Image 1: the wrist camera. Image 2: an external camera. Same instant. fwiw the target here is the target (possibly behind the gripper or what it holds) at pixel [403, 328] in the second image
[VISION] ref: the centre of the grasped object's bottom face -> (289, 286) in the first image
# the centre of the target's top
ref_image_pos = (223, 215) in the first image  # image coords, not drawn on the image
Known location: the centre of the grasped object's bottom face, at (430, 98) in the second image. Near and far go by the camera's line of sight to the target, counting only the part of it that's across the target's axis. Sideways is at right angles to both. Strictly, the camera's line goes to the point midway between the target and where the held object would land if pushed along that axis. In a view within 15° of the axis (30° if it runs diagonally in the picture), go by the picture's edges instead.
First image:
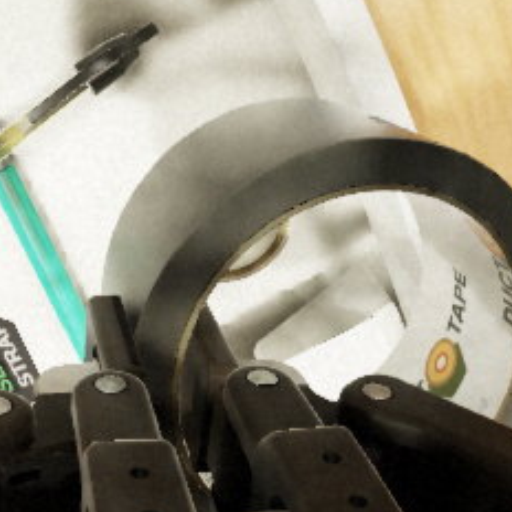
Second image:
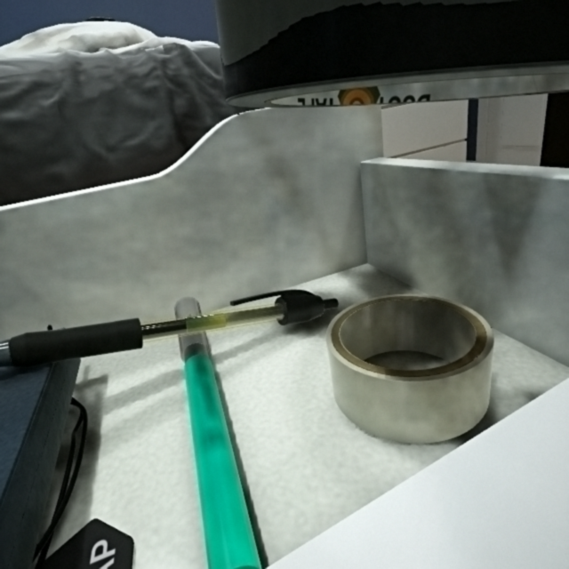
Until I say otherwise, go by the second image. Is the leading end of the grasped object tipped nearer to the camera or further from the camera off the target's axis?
nearer
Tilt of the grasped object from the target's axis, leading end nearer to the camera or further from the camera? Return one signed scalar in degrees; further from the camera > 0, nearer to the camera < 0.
-3
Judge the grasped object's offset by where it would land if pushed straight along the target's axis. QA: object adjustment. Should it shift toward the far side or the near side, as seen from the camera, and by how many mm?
Near side, 4 mm
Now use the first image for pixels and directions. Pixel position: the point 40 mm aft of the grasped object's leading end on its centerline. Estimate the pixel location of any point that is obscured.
(346, 356)
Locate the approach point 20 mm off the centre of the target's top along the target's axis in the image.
(232, 236)
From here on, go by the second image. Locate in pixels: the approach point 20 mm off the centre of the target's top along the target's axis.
(401, 269)
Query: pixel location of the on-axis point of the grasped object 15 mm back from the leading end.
(437, 23)
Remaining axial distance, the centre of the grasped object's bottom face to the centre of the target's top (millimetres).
63 mm
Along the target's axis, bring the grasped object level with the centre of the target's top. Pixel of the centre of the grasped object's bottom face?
(431, 323)
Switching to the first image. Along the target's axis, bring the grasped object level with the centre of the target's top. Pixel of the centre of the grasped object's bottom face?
(249, 209)
